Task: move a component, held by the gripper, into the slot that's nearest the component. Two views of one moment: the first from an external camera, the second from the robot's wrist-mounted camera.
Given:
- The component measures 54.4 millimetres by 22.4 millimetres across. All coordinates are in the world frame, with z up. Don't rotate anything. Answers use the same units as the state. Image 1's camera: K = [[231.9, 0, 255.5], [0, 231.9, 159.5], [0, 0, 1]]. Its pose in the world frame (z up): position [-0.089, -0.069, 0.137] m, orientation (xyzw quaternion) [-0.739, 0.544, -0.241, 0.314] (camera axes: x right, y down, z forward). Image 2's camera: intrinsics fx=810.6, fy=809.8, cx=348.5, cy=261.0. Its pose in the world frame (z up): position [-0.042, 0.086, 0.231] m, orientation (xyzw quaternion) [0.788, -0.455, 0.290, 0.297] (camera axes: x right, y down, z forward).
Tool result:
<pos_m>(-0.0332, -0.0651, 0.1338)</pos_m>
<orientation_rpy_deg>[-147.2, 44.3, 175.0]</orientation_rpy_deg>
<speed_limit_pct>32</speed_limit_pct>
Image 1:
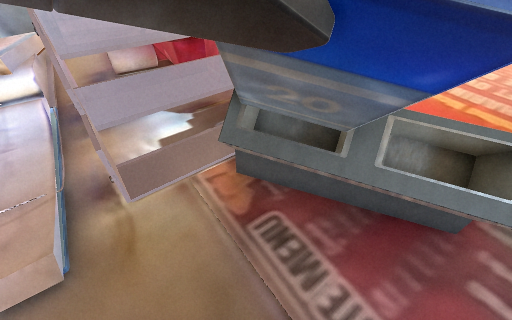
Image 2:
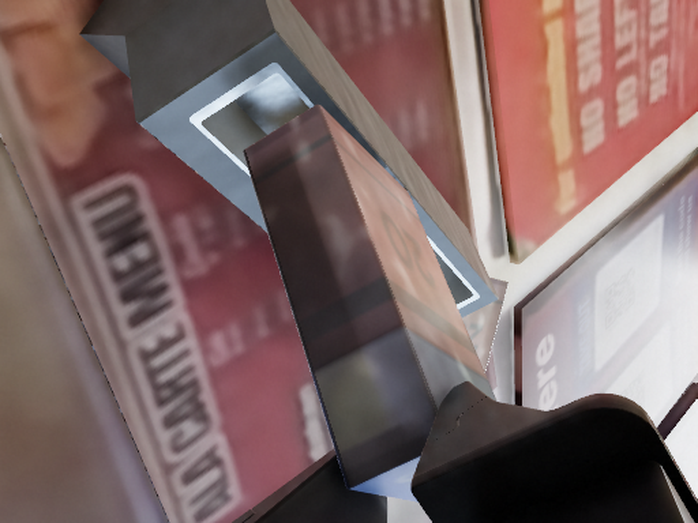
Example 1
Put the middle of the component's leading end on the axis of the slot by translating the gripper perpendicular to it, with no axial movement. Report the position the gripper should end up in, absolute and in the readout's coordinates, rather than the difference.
(-0.0392, -0.0644, 0.1281)
